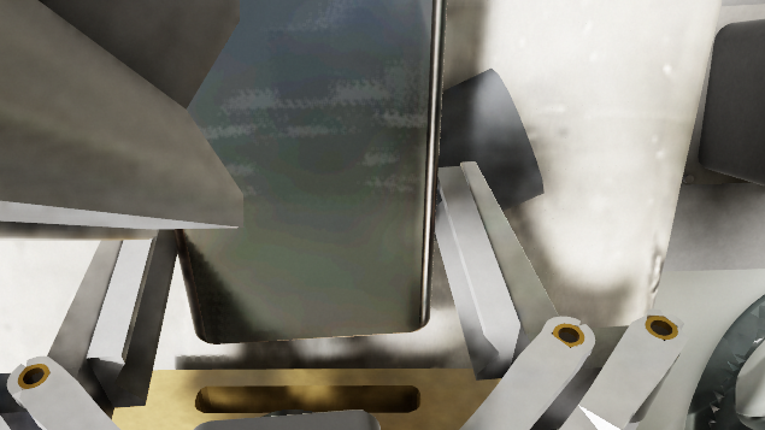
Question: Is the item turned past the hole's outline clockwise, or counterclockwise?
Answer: counterclockwise

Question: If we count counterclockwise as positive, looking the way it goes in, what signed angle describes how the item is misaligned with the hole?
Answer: 5°

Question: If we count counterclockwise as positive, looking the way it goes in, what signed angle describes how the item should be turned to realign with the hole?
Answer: -5°

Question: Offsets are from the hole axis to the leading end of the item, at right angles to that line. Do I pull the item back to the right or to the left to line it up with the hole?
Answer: left

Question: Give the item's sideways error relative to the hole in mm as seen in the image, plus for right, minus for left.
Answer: +4.5 mm

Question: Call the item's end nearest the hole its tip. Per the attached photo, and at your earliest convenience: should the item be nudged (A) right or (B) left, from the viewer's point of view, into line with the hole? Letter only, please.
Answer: B

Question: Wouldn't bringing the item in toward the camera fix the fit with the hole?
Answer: Yes

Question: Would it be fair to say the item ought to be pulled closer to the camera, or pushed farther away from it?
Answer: pulled

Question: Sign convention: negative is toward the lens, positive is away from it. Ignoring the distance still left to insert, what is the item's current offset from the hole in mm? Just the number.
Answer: 2.6
